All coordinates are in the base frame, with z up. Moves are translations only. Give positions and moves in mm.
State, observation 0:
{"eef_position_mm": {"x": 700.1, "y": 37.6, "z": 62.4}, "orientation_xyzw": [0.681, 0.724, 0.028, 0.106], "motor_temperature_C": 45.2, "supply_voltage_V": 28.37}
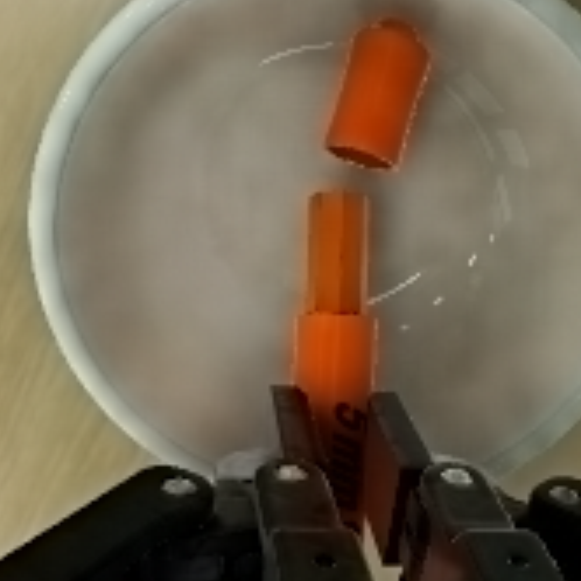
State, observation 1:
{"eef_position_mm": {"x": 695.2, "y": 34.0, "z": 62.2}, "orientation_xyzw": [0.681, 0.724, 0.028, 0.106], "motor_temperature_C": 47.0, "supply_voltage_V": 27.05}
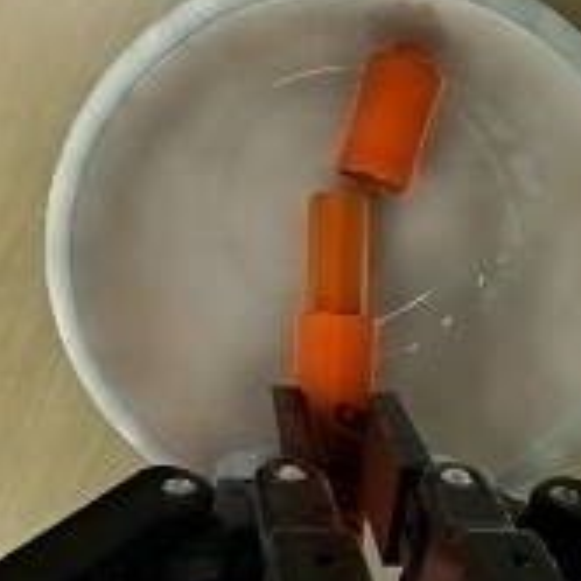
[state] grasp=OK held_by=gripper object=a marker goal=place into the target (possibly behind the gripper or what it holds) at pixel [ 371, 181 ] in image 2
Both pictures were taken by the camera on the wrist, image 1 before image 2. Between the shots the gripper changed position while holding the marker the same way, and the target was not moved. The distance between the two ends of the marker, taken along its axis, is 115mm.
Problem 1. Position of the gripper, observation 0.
{"x": 700.1, "y": 37.6, "z": 62.4}

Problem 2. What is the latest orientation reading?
[0.681, 0.724, 0.028, 0.106]
